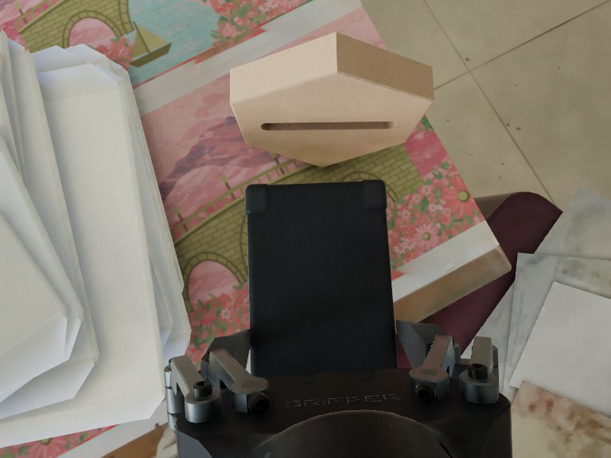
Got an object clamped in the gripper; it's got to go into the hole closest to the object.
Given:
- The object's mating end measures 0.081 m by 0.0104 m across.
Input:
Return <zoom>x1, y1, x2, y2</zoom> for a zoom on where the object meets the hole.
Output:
<zoom>130, 78, 510, 458</zoom>
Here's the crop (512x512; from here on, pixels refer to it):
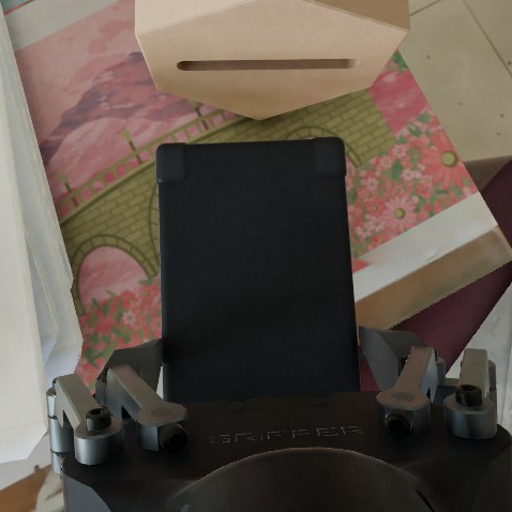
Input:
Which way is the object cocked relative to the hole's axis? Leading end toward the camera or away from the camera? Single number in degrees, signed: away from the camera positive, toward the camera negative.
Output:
0
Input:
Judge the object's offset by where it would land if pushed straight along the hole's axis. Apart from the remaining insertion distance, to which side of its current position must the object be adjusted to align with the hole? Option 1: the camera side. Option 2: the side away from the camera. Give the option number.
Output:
2
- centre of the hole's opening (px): (267, 64)
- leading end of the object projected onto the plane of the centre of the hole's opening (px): (247, 59)
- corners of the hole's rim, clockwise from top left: (175, 60), (362, 58), (356, 68), (177, 70)
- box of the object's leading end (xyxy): [156, 133, 342, 146]
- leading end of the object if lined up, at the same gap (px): (269, 143)
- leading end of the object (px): (249, 140)
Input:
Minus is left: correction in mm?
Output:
8.8 mm
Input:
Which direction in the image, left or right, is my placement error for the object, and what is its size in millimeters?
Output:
Left, 8.8 mm
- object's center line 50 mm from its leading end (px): (255, 256)
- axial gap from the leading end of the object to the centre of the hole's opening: 36.2 mm
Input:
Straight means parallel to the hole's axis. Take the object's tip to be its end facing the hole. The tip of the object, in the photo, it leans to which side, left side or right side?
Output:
left
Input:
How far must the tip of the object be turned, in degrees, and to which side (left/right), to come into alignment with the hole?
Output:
2 degrees, right
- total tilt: 2°
